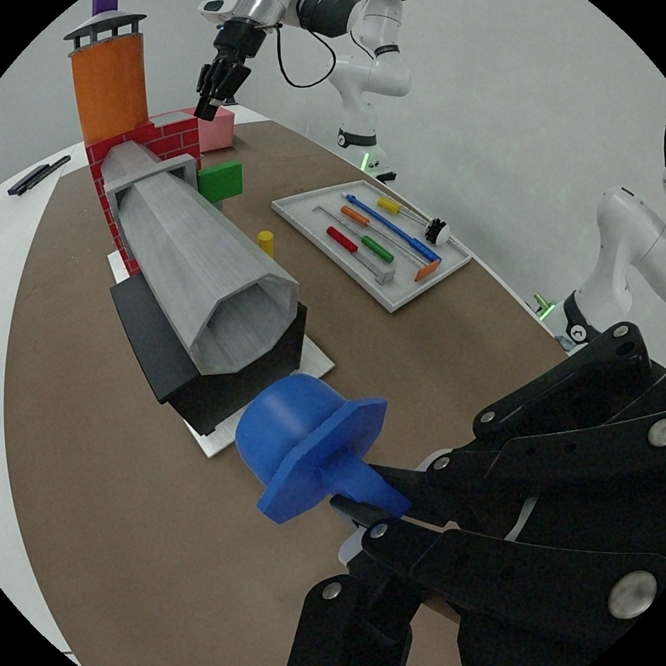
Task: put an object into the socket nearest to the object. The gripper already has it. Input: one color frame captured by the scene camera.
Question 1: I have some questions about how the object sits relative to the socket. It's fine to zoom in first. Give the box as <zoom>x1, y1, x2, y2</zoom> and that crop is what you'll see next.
<zoom>50, 240, 400, 590</zoom>
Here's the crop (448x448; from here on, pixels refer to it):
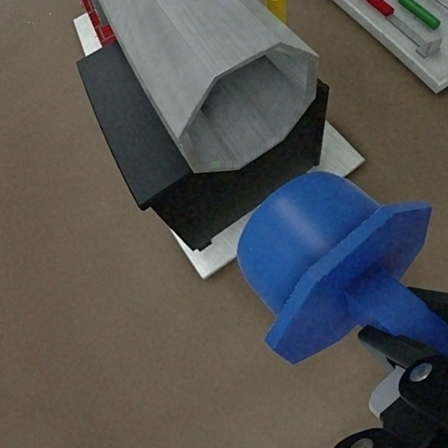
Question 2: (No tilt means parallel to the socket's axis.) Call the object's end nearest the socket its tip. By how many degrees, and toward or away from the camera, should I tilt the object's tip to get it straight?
15 degrees, toward the camera.
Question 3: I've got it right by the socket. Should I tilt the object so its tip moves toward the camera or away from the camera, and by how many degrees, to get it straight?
Tip toward the camera, 15°
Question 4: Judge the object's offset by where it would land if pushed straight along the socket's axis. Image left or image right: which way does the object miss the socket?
Image left
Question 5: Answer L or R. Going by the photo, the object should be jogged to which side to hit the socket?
R
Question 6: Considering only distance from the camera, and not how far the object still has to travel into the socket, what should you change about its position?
Move it closer to the camera
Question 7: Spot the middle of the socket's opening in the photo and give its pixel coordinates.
(255,115)
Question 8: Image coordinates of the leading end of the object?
(293,226)
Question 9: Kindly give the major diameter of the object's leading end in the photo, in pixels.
134
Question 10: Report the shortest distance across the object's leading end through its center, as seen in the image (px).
68
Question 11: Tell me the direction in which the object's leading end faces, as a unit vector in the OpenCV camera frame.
[-0.70, -0.47, 0.53]
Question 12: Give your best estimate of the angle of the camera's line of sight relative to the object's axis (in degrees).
61
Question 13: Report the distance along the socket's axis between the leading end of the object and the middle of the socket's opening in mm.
37.4 mm
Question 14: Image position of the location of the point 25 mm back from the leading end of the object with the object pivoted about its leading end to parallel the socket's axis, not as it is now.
(342,281)
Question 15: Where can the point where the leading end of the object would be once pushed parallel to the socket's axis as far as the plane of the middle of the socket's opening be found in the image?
(232,150)
